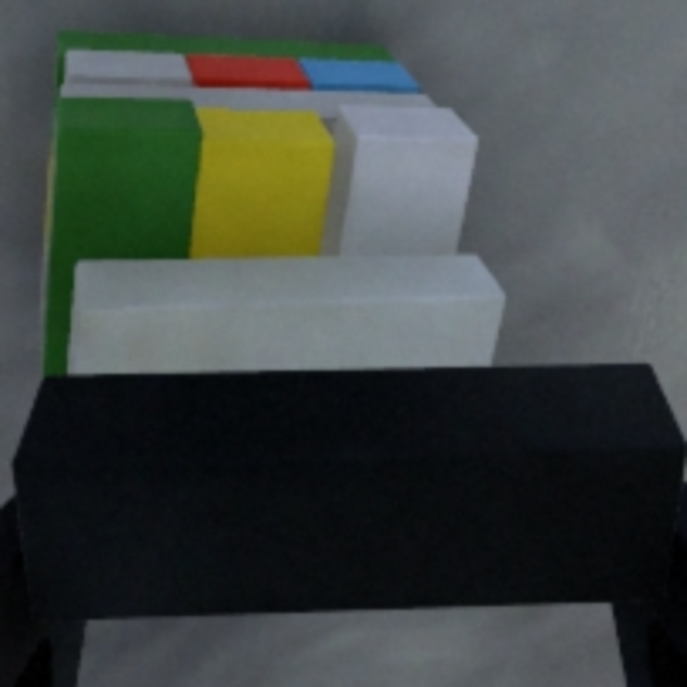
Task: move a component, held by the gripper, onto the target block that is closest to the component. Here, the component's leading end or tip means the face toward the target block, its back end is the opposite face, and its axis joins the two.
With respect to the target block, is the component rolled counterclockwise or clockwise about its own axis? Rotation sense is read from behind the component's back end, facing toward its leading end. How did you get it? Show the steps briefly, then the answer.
Across its leading end, its midline runs from (51, 450) to (641, 435)
Matched to the target block, that would run from (50, 416) to (634, 467)
So it's rolled about 8° counterclockwise
Answer: Counterclockwise
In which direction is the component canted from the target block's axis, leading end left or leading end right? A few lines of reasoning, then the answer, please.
Leading end at (351, 442)
10 mm back along its center line: (354, 535)
If it were straight, that would be at (385, 529)
The difference has a component of 31.0 px left
At about 13.09 px/mm, that's 31.0 / 13.09 = 2.4 mm
Its back end leans asin(2.4 / 10) = 14° that way, so its leading end points right
Answer: Right
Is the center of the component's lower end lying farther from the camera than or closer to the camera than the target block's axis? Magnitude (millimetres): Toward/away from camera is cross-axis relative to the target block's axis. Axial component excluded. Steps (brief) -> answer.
Leading end at (351, 442), target block at (264, 200)
Gap along the axis ≈ 40.1 mm
Pushed straight on, it lands at (261, 217)
Its miss has a component of 14.6 px farther from the camera
Scale that way ≈ 7.16 px/mm
Offset = 14.6 / 7.16 = 2.0 mm
Answer: 2.0 mm farther
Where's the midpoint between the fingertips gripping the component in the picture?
(350, 502)
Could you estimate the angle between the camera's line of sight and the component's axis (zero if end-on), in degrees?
42
